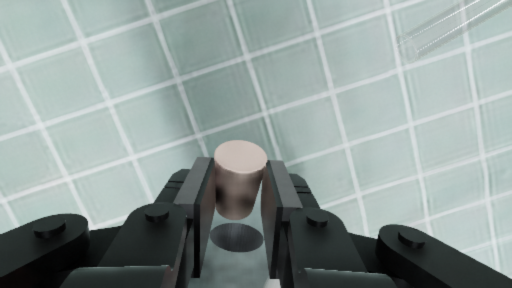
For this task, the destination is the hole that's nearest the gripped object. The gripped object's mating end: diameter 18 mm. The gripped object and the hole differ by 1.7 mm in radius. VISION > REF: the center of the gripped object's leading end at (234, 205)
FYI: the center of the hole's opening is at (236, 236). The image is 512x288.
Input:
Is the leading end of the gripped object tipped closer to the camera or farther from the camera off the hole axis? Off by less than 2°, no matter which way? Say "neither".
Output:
Farther
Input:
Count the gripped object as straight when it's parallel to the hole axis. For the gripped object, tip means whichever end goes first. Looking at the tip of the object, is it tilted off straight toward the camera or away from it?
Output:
Away
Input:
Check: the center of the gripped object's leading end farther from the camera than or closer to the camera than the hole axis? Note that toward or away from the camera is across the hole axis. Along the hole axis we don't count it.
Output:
Farther
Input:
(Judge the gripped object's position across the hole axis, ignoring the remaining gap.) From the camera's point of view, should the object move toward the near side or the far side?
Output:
Toward the near side.
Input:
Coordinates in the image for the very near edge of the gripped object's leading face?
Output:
(231, 221)
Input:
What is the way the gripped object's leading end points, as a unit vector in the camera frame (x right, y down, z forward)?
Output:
[-0.14, 0.81, 0.58]
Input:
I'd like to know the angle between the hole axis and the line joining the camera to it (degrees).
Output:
60°
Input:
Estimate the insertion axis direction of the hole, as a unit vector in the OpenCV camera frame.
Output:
[-0.13, 0.97, 0.20]
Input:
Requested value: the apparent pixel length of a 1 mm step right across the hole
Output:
2.5
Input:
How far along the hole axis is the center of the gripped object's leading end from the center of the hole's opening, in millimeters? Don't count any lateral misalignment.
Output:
10 mm
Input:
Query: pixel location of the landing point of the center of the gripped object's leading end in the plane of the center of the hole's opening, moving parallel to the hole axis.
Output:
(231, 226)
